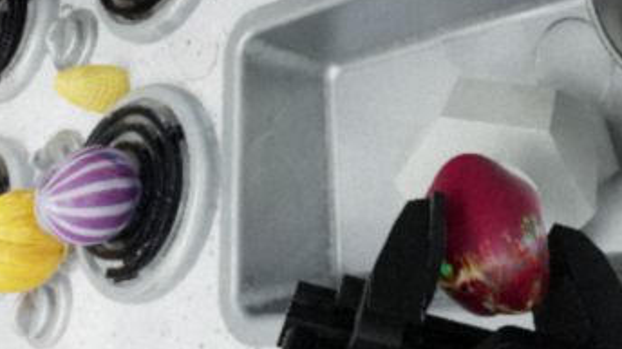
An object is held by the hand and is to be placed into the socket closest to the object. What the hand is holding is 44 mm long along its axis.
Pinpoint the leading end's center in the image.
(480,209)
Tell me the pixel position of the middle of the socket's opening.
(490,198)
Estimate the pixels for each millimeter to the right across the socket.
2.5
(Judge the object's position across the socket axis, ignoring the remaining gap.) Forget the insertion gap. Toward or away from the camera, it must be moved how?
Away from the camera
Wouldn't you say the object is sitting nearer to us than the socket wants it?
Yes
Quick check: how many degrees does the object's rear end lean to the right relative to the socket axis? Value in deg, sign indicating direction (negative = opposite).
13
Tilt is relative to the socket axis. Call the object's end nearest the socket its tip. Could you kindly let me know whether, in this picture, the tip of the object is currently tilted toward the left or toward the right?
The tip is tilted toward the left.
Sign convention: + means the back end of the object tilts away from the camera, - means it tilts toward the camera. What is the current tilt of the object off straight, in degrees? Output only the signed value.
-14
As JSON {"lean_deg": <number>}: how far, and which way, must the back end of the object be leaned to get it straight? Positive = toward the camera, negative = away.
{"lean_deg": -14}
